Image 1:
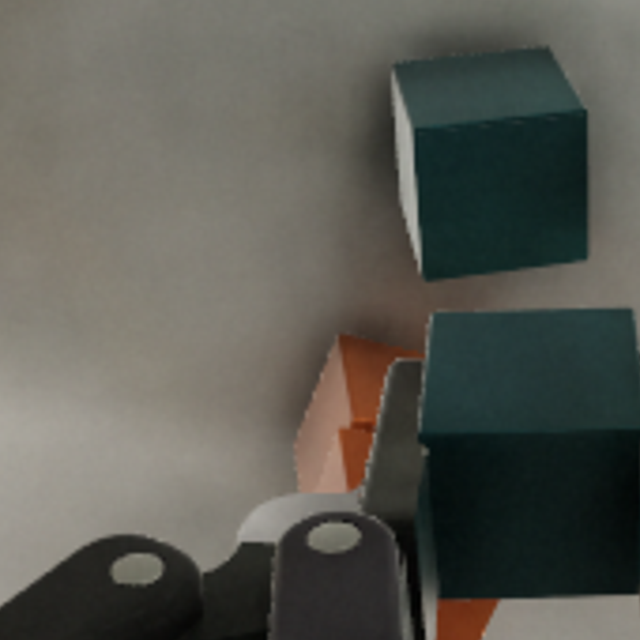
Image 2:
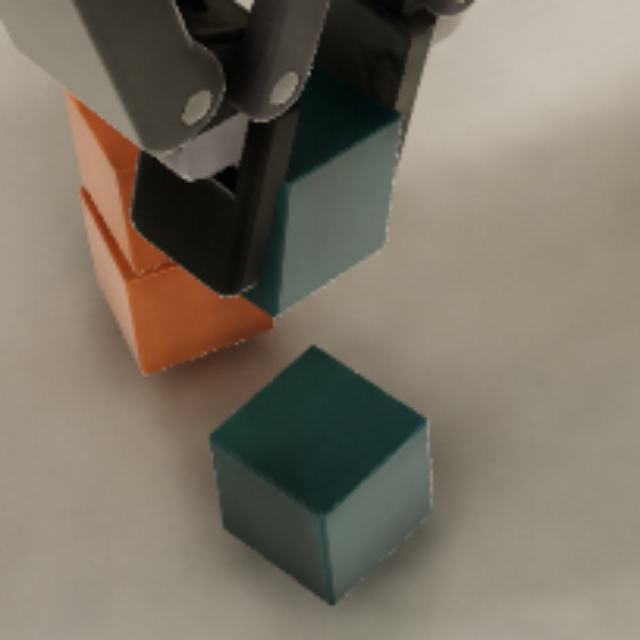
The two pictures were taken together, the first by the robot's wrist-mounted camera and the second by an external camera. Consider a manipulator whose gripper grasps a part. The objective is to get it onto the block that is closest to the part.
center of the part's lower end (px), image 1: (535, 390)
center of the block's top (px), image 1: (504, 199)
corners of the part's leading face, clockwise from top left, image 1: (429, 309), (634, 303), (633, 465), (442, 470)
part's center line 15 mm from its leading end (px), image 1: (535, 463)
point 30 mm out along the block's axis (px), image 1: (550, 308)
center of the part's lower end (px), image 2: (270, 244)
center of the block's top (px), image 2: (317, 426)
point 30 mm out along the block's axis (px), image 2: (303, 303)
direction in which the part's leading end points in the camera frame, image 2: [-0.06, 0.75, 0.65]
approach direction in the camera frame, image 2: [0.10, 0.65, 0.75]
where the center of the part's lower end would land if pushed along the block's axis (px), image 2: (287, 385)
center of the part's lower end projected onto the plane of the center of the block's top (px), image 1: (485, 257)
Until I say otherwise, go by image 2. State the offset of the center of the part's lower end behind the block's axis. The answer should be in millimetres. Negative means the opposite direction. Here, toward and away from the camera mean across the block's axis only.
9
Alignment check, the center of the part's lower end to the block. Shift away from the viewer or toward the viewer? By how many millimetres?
9 mm toward
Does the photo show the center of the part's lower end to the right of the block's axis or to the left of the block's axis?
left
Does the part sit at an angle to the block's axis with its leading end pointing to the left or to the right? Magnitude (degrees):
9° left
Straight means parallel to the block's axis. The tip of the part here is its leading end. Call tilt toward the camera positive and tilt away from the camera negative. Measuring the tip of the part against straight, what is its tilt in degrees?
+8°
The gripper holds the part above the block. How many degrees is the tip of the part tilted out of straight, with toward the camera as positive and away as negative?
+8°
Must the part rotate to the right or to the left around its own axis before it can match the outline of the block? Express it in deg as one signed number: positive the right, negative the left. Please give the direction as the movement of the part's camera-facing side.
0
